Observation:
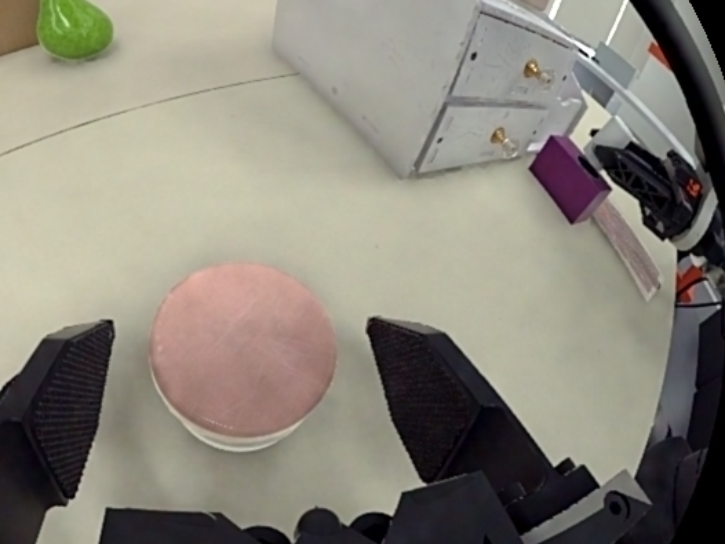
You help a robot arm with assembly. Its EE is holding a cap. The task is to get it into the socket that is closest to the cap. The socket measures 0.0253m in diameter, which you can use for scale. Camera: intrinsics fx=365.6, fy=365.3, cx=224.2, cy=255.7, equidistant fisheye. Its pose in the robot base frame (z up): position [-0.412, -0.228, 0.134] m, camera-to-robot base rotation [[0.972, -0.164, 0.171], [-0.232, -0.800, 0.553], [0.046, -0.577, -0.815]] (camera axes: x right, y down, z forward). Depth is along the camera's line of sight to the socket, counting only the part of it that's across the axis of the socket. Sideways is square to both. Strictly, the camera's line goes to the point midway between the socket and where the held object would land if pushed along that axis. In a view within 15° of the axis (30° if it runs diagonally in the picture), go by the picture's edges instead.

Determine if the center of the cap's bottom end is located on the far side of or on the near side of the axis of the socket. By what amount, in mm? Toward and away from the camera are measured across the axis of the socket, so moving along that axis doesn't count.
Unclear from this view: probably between 4.0 mm to the near side and 15.0 mm to the far side. A closer look or another angle would help.
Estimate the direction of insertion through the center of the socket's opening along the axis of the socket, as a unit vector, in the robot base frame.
[0.00, 0.00, -1.00]
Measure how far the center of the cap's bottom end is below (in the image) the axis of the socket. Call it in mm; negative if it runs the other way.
-1.0
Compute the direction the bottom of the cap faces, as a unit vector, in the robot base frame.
[-0.02, 0.13, -0.99]
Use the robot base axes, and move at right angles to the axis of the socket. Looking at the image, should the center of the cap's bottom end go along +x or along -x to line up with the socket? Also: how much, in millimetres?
Hard to tell from this view: probably between 7.0 mm -x and 8.0 mm +x. I'd look again from closer, or from another side.
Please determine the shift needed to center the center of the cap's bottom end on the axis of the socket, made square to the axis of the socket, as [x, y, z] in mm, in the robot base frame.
[0.3, -1.0, 0.0]
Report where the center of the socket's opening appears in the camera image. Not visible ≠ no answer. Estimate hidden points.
[588, 167]
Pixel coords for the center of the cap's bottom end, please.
[592, 159]
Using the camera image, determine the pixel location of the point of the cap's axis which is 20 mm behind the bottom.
[607, 144]
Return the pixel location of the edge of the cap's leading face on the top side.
[583, 148]
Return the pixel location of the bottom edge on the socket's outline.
[598, 178]
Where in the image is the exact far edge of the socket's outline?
[590, 164]
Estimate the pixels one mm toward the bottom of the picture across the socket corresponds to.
1.2
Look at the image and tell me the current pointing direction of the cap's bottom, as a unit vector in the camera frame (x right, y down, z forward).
[-0.09, 0.47, 0.88]
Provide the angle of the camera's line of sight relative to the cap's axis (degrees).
75°
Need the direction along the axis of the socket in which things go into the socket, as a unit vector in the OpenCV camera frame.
[-0.05, 0.58, 0.82]
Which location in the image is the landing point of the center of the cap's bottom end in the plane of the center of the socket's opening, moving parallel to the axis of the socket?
[587, 166]
